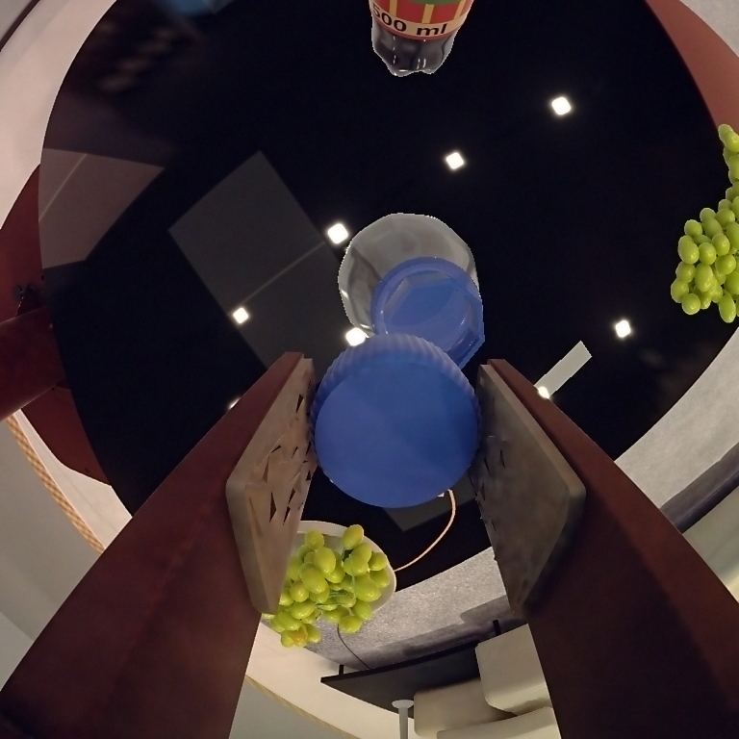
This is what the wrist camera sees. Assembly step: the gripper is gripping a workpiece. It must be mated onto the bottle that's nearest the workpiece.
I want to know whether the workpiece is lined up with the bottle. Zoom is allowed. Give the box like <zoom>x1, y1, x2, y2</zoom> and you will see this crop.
<zoom>290, 250, 570, 530</zoom>
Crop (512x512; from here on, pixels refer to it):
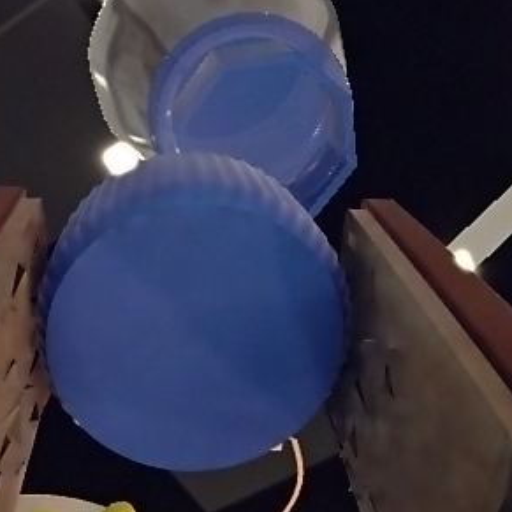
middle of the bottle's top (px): (268, 144)
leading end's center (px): (188, 285)
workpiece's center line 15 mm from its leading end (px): (195, 345)
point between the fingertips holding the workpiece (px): (190, 300)
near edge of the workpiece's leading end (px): (148, 156)
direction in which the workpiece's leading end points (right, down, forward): [0.02, -0.27, 0.96]
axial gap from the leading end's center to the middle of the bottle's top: 17.0 mm
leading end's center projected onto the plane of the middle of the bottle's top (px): (184, 227)
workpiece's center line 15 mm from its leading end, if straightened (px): (194, 359)

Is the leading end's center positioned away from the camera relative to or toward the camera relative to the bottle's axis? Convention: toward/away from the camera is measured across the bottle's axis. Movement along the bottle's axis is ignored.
away

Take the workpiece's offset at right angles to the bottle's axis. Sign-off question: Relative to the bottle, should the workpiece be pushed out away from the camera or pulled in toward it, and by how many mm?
In toward the camera, 8.1 mm

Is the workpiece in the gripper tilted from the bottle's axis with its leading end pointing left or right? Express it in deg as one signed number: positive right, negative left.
-2

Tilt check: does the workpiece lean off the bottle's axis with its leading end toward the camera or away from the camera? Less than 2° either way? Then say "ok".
away
